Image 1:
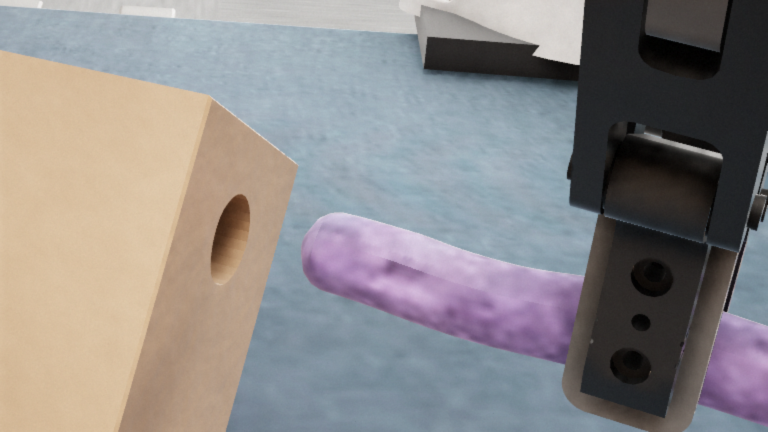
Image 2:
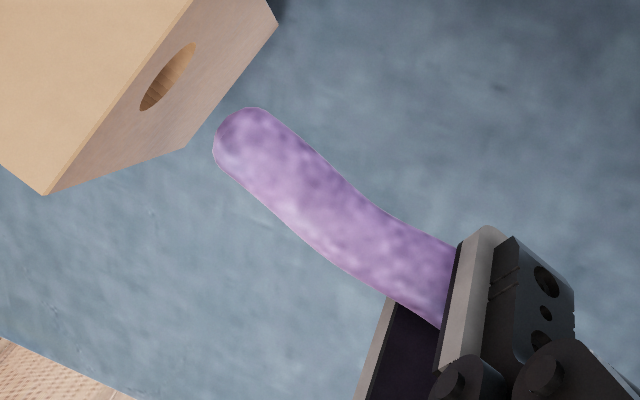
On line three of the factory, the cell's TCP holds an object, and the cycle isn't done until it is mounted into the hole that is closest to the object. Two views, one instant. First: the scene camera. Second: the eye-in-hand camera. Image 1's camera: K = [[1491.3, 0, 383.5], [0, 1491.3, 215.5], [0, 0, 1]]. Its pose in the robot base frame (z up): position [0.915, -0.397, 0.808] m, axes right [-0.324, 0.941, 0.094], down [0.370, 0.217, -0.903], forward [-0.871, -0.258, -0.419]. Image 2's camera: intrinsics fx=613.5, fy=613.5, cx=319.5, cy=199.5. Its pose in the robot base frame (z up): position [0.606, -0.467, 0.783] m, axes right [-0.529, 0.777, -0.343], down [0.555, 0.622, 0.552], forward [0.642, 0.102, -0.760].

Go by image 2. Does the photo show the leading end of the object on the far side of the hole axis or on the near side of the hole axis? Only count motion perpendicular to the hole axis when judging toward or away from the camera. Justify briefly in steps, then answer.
Image 2: leading end at [222, 121], hole at [168, 77]
Image 1: leading end at [306, 242], hole at [230, 240]
Let g be the gap along the axis, d the offset away from image 2's camera, and s the offset downward in image 2
s ≈ 0.1 mm
In image 2 it looks 13.2 mm out along the axis: 0.98 g + 0.2 d = 13.2
In image 1 it looks -2.8 mm across the axis (down is positive): 0.98 d - 0.21 s = -2.8
Solving: g = 14.0 mm, d = -2.8 mm
=> near side
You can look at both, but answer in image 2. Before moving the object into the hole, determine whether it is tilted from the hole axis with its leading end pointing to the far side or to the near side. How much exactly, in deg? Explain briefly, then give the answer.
Leading end at [222, 121]
50 mm back along its center line: [408, 275]
If it were straight, that would be at [415, 275]
The difference has a component of 5.3 px to the far side
At about 1.41 px/mm, that's 5.3 / 1.41 = 3.8 mm
Its back end leans asin(3.8 / 50) = 4° that way, so its leading end points to the near side
=> 4 deg to the near side
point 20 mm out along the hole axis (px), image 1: [332, 264]
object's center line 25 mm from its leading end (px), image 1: [433, 282]
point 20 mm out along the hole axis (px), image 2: [247, 140]
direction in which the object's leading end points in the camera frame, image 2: [-0.76, -0.63, -0.18]
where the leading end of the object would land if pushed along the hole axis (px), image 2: [165, 75]
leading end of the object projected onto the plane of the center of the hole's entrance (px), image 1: [235, 225]
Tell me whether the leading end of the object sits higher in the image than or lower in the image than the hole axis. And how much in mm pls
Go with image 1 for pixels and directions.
2.8 mm higher
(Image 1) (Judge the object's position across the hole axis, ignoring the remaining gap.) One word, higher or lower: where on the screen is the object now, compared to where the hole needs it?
higher
